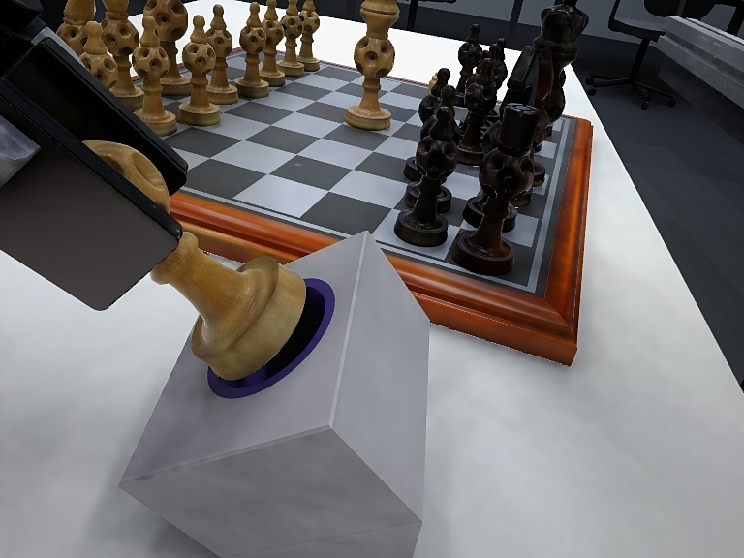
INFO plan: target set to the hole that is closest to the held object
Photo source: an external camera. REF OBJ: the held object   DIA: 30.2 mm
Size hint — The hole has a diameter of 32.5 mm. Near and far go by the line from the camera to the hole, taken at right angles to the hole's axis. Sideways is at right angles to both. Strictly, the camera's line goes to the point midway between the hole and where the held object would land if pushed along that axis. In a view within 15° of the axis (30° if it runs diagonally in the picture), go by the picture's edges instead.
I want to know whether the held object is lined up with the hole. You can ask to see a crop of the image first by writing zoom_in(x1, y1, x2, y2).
zoom_in(130, 180, 420, 470)
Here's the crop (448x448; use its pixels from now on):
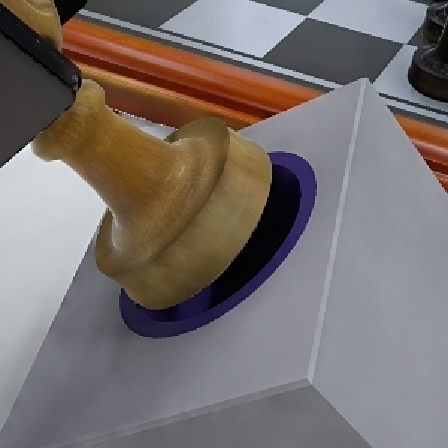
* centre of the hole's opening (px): (215, 238)
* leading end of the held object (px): (204, 225)
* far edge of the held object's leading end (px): (176, 195)
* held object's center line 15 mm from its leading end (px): (131, 171)
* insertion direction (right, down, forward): [0.50, 0.69, 0.52]
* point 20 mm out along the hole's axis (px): (136, 151)
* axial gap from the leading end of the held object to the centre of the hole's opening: 4.2 mm
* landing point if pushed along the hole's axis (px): (220, 243)

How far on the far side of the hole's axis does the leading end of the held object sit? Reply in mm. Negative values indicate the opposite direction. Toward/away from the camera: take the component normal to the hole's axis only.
-2.1

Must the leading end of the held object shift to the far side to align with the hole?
yes
